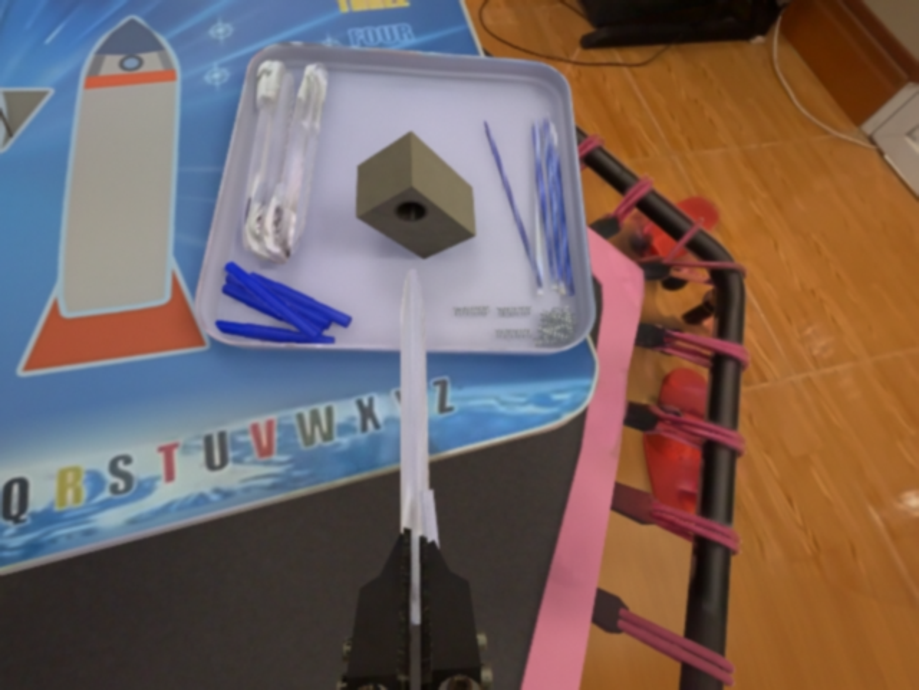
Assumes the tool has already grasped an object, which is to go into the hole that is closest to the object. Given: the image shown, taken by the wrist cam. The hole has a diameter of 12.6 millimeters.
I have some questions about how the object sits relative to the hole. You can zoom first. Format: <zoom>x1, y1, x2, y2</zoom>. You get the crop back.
<zoom>320, 190, 500, 370</zoom>
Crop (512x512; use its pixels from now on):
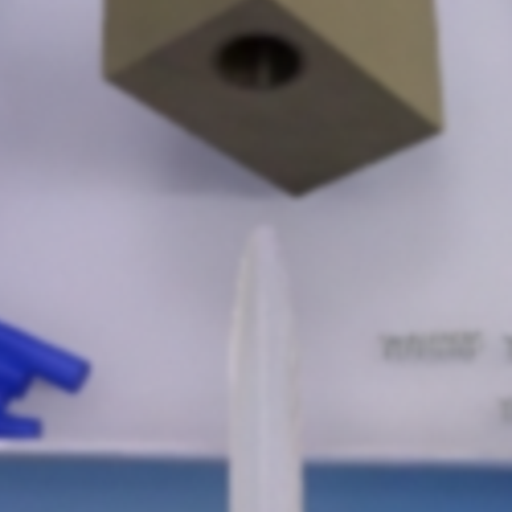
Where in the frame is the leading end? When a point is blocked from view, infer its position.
(263, 231)
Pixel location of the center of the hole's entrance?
(259, 61)
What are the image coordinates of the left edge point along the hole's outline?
(218, 61)
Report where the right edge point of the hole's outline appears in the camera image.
(300, 62)
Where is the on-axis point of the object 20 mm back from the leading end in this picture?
(264, 356)
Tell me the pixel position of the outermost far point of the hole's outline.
(259, 86)
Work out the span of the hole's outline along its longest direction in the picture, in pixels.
81
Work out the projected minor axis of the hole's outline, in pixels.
50
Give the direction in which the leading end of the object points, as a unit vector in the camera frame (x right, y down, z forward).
[-0.04, -0.94, 0.34]
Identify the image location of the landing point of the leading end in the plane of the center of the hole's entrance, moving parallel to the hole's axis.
(260, 55)
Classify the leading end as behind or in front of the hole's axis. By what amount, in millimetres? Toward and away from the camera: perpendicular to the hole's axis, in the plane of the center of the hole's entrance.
1.5 mm in front
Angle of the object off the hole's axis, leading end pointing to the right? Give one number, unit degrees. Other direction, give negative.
0
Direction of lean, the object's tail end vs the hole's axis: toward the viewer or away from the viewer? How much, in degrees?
1° away
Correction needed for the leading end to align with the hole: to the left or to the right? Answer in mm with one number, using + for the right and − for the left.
-0.1
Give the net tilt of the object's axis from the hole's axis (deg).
1
